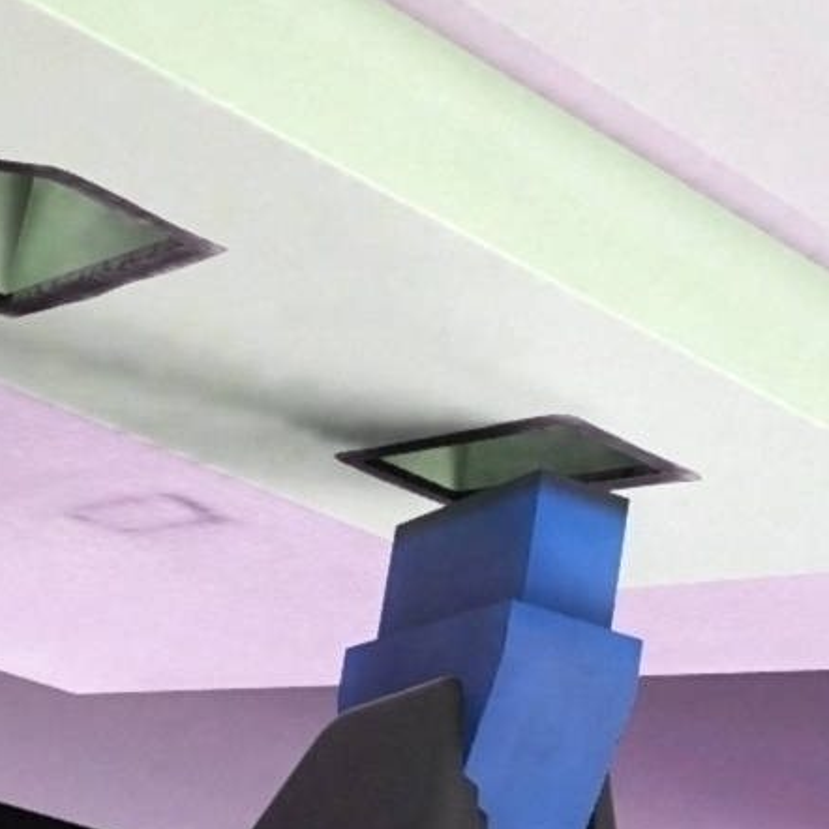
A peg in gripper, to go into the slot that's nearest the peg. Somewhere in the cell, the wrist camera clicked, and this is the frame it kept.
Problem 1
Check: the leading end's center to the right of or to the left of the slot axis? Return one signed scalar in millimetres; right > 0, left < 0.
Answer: 0.6

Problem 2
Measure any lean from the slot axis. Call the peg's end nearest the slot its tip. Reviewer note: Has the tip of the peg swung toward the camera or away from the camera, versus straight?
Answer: The tip has swung 2° away from the camera.

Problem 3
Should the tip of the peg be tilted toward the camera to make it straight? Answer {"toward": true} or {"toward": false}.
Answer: {"toward": true}

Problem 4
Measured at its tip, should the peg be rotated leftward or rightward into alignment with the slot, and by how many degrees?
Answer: Rightward, 2°

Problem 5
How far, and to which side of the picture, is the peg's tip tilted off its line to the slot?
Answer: 2° to the left

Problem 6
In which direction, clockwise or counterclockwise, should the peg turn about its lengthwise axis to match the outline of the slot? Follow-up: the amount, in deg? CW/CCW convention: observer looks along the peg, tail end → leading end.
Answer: clockwise, 11°

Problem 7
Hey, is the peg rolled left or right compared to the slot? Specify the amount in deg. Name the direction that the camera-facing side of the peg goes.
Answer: left, 11°

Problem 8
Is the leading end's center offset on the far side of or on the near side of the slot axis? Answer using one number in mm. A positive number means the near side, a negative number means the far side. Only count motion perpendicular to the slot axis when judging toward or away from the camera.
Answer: 0.2

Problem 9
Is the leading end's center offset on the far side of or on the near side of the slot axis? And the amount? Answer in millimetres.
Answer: near side, 0.2 mm

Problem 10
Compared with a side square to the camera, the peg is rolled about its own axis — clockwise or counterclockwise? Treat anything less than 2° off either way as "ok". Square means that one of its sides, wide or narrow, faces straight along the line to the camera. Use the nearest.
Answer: clockwise
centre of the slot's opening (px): (506, 466)
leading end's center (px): (507, 512)
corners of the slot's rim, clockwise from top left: (358, 460), (567, 425), (667, 473), (454, 502)
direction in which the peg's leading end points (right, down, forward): [0.16, -0.96, 0.22]
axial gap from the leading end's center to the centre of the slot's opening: 3.0 mm
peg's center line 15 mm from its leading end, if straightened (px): (462, 742)
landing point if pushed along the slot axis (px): (516, 467)
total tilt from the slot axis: 3°
